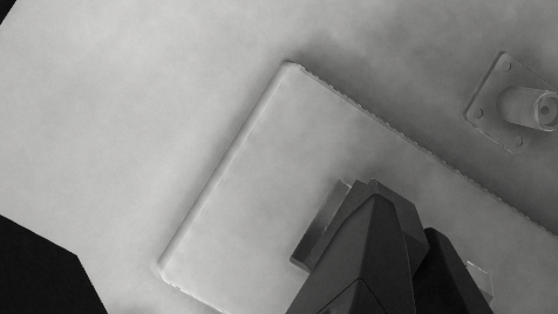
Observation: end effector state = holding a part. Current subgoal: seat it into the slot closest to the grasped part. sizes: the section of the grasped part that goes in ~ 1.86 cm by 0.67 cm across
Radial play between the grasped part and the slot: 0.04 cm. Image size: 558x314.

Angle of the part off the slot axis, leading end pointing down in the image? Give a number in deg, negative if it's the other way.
0.3
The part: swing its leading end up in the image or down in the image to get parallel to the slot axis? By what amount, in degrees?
0.3 degrees up
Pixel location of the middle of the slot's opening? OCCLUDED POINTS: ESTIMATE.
(328,228)
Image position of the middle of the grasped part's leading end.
(345,226)
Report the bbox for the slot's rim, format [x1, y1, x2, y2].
[288, 178, 367, 277]
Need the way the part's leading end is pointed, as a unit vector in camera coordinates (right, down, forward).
[-0.30, -0.10, 0.95]
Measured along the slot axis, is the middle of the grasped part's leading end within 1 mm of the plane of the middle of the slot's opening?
no
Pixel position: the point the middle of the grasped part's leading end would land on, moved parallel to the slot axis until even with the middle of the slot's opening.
(341,223)
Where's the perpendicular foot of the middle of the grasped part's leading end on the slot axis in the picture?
(333,231)
